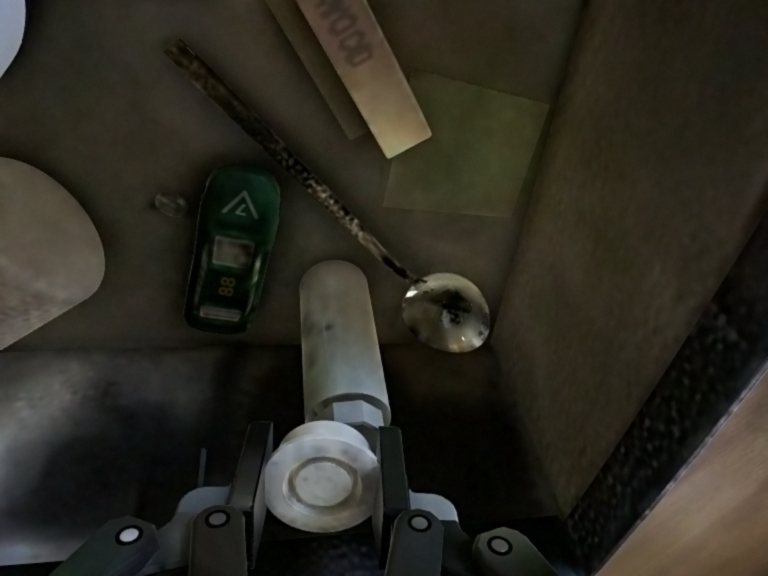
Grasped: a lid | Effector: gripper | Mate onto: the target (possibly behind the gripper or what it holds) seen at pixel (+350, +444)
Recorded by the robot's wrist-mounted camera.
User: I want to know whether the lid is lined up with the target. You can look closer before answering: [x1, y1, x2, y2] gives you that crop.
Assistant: [220, 350, 410, 540]
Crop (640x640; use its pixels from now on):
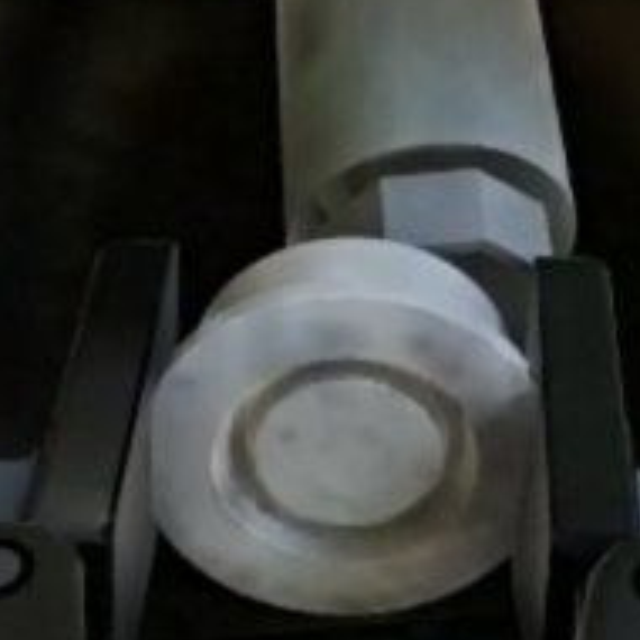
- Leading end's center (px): (352, 364)
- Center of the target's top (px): (440, 319)
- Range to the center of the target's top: 19.8 cm
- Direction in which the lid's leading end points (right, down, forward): [-0.04, -0.43, 0.90]
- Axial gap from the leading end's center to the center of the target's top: 6 mm
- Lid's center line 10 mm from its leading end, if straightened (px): (359, 462)
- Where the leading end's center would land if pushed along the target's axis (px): (349, 309)
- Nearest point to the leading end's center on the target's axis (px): (446, 374)

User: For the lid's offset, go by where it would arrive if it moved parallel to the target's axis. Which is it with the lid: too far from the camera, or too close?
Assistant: Too close to the camera, 3 mm.

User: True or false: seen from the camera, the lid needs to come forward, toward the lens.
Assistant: False

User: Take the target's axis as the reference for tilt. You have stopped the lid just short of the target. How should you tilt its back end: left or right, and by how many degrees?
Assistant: Right, 5°

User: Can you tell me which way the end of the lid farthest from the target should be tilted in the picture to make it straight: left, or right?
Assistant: Right

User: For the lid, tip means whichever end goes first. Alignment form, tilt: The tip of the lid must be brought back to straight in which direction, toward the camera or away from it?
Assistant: The tip must be brought back 14° toward the camera.

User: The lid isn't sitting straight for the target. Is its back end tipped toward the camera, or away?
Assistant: Toward
